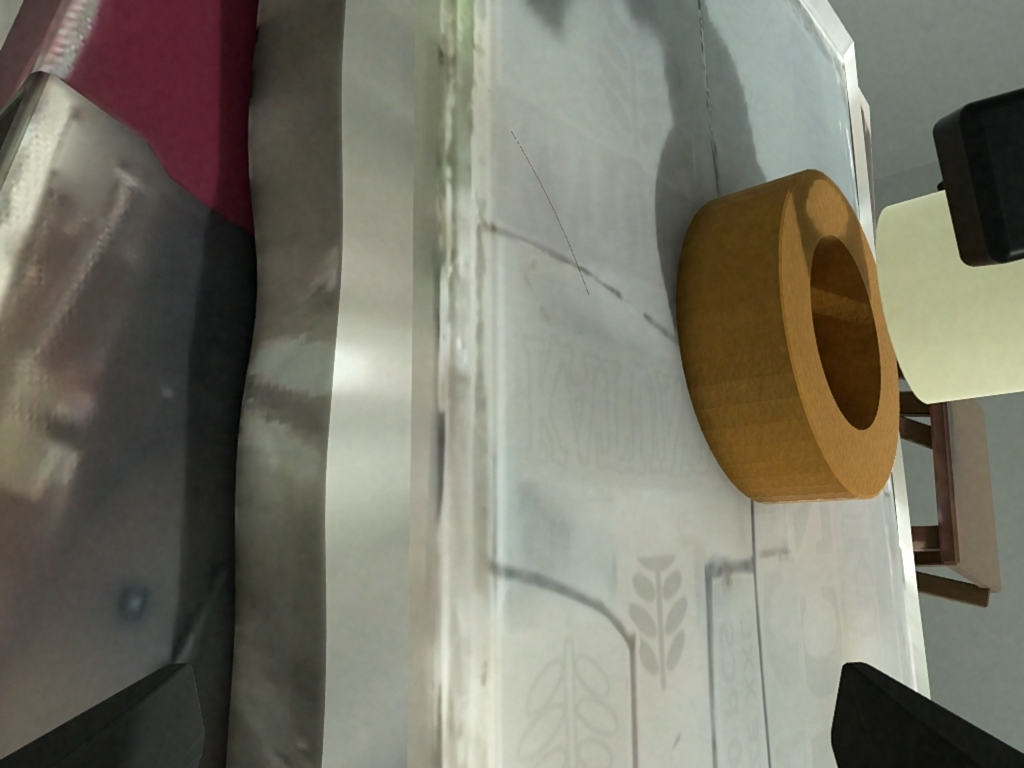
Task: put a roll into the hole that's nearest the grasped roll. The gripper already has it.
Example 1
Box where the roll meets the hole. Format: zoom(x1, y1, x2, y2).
zoom(564, 80, 1024, 540)
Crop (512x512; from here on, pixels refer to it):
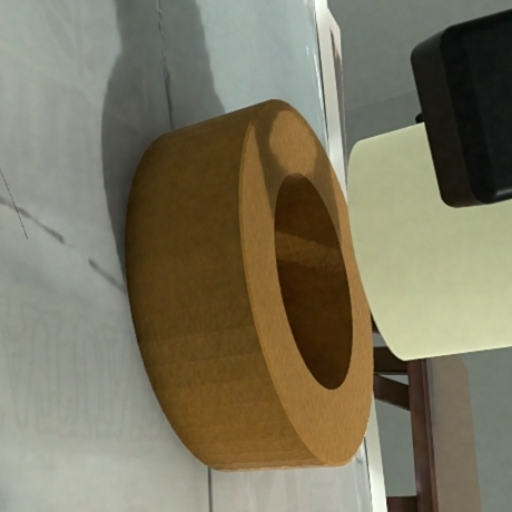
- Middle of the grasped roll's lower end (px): (384, 250)
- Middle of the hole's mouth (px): (316, 280)
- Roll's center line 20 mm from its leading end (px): (443, 237)
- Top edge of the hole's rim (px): (295, 172)
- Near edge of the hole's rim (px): (279, 288)
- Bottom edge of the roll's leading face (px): (407, 359)
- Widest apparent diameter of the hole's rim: 221 px
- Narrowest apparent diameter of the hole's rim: 68 px
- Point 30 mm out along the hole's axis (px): (399, 265)
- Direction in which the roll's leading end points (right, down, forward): [-0.75, 0.16, 0.64]
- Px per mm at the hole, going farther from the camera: 0.8
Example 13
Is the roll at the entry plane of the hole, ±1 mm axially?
No
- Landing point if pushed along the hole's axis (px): (317, 263)
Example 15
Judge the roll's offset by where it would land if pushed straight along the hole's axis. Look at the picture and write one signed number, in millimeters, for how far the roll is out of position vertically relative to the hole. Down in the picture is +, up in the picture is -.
-7 mm
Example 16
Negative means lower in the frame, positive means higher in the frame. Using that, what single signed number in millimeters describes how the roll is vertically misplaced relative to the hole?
+7 mm
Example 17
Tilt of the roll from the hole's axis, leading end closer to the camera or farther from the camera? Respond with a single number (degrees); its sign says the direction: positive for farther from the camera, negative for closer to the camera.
0
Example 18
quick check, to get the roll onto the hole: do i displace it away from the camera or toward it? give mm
toward the camera, 6 mm
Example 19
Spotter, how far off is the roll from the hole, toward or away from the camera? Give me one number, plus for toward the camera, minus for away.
-6 mm
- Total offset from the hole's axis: 9 mm
